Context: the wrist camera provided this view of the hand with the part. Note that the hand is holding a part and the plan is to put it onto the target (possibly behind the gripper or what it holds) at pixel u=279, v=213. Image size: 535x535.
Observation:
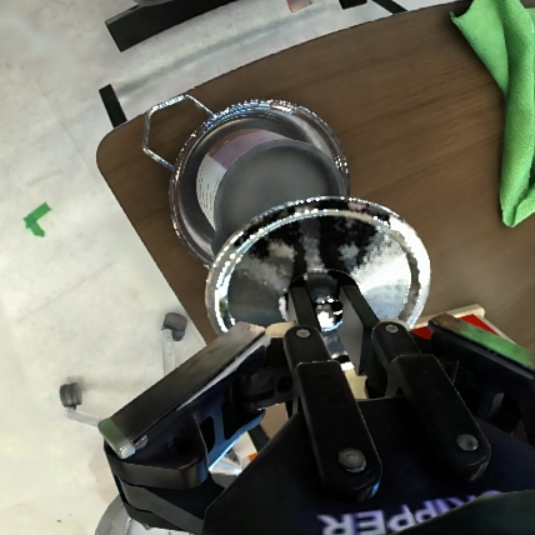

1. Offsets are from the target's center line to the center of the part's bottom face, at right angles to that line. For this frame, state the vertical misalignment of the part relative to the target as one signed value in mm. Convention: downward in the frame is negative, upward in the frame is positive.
-28.7 mm
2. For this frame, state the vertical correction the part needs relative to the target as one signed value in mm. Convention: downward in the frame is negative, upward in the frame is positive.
+28.7 mm
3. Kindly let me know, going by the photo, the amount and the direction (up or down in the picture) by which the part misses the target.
Down, 28.7 mm
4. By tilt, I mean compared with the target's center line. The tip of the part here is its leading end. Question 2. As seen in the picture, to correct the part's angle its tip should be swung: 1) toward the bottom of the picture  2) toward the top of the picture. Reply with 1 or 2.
1
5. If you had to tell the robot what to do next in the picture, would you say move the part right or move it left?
I'd say move it left.
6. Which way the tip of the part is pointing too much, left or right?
It points too much to the right.
